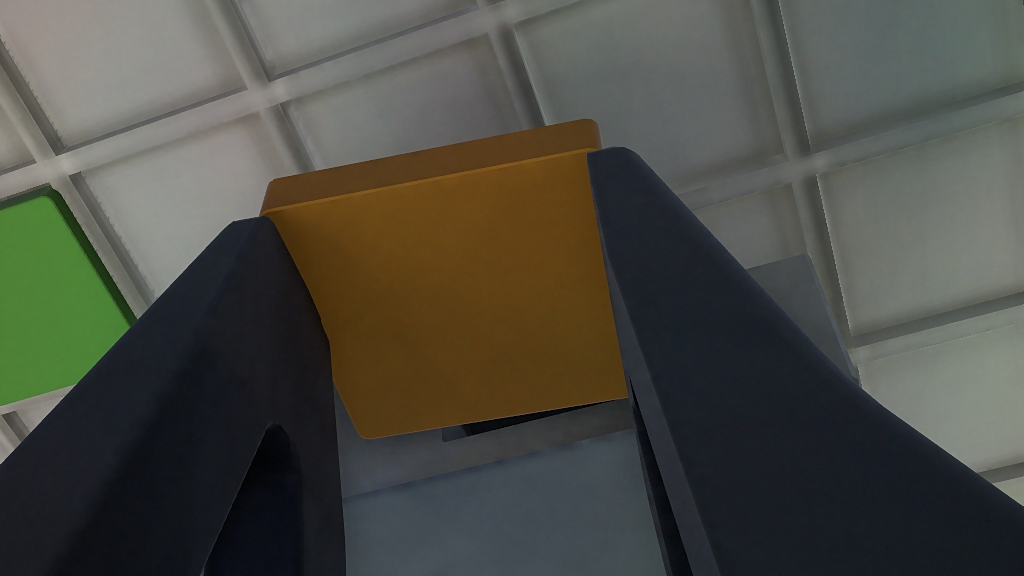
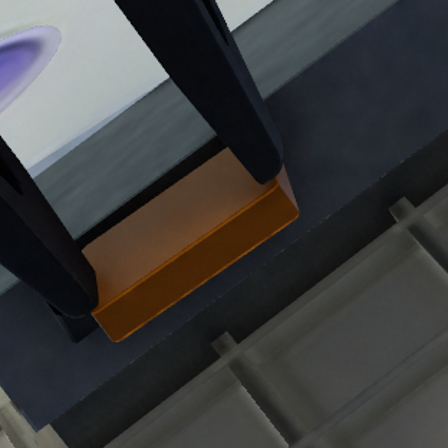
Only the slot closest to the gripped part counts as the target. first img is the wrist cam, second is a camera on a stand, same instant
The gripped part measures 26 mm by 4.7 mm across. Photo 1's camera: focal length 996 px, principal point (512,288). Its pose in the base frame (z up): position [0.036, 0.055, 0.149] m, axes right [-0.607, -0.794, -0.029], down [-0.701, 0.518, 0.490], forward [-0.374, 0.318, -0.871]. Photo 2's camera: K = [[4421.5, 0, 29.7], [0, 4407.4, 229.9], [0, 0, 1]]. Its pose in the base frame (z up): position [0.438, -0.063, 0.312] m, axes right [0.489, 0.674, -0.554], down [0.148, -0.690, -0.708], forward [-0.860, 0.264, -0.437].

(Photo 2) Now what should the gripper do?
Swing the gripped part's rear end 5° right and 5° up in the image, pivoting on its leading end. Shift the gripped part 3 mm left and 7 mm down in the image. Then slide it straight in.
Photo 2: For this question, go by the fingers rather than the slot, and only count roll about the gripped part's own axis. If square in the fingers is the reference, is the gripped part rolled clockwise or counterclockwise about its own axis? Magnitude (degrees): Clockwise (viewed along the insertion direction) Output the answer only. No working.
1° clockwise
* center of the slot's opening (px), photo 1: (579,381)
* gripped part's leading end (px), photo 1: (500,400)
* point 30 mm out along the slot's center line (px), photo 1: (468,128)
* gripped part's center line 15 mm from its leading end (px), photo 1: (461,275)
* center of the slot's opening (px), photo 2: (152,254)
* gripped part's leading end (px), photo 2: (180,202)
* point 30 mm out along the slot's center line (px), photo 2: (192,307)
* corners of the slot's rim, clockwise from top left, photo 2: (42,302), (229,163), (262,206), (74,345)
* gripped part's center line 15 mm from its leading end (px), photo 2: (189,238)
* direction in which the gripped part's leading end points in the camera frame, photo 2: [-0.03, -0.28, 0.96]
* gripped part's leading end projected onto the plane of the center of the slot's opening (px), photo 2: (174,194)
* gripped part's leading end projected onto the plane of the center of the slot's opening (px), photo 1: (517,432)
